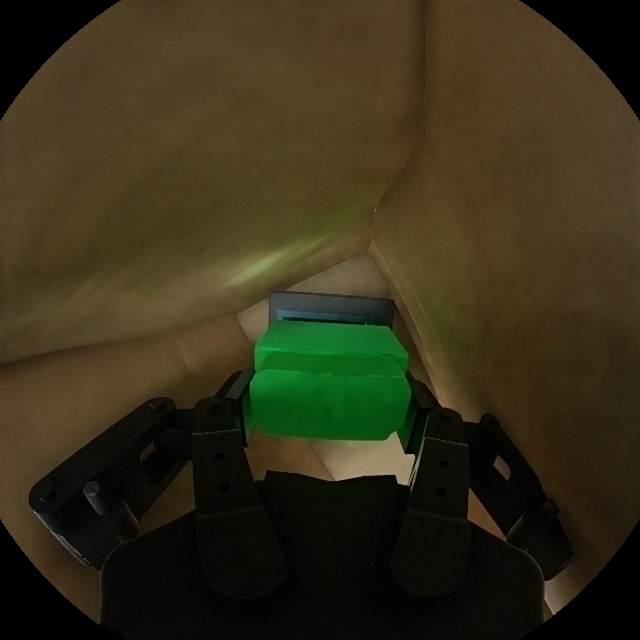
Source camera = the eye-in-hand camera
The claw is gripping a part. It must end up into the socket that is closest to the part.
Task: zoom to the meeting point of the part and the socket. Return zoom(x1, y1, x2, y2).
zoom(220, 260, 450, 490)
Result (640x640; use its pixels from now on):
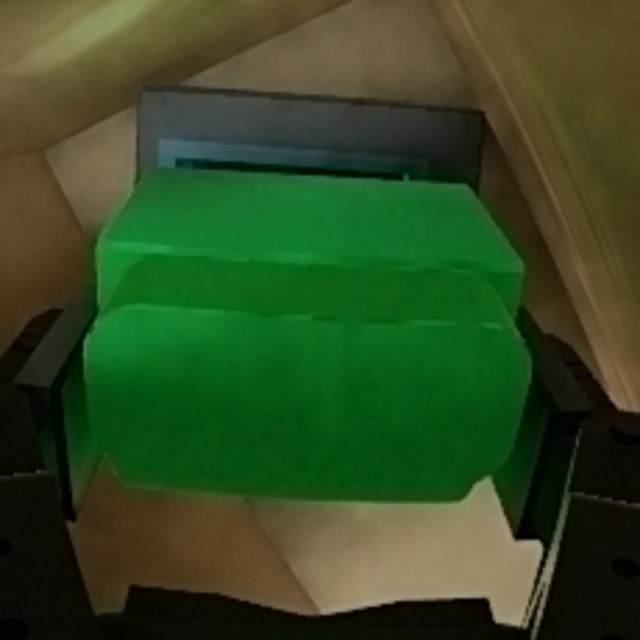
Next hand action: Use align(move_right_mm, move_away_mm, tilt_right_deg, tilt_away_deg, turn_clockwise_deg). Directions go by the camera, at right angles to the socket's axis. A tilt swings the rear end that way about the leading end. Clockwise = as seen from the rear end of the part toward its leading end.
align(-6.4, 7.7, -7, -7, 0)
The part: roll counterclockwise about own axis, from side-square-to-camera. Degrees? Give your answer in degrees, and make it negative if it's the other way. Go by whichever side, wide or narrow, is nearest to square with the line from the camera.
-3.4
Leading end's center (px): (300, 314)
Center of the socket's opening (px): (283, 275)
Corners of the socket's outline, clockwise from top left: (175, 157), (409, 174), (387, 386), (169, 364)
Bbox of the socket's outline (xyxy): [169, 157, 409, 386]
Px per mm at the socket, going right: 3.7
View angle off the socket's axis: 16.6 degrees
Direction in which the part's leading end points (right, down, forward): [0.03, -0.28, 0.96]
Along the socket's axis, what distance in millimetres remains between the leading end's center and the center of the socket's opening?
Unclear at this size: roughly 32 to 52 mm. A closer look would help.
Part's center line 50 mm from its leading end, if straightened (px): (269, 429)
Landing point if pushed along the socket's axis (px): (315, 256)
